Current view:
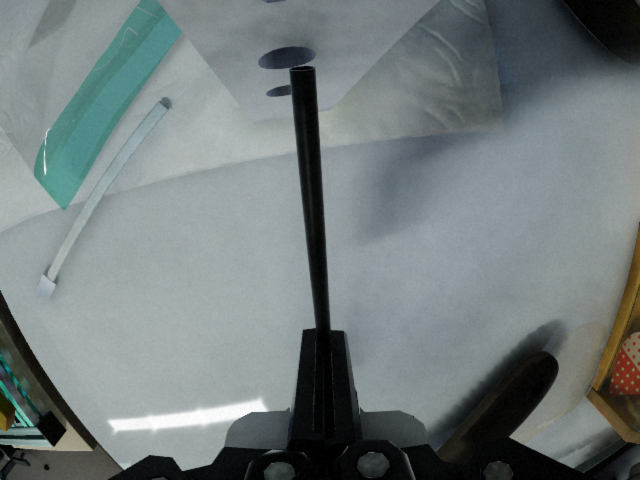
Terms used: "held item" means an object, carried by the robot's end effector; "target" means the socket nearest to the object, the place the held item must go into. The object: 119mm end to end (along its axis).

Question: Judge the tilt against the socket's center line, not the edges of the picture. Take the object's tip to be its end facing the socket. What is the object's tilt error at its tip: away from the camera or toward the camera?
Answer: The tip is off by 24° toward the camera.
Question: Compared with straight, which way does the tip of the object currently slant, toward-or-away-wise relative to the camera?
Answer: Toward the camera
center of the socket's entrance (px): x=287, y=58
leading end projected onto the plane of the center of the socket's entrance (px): x=300, y=56
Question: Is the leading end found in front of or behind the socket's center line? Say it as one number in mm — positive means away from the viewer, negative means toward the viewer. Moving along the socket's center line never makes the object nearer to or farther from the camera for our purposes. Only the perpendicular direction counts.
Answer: 0.3
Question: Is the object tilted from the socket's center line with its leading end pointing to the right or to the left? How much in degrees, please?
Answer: 5° right
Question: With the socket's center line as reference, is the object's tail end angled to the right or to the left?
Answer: left
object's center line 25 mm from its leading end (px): x=314, y=218
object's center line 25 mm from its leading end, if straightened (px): x=334, y=244
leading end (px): x=302, y=68
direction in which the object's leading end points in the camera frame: [-0.06, -0.78, -0.63]
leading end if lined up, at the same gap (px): x=289, y=69
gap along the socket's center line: 1.7 mm
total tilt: 25°
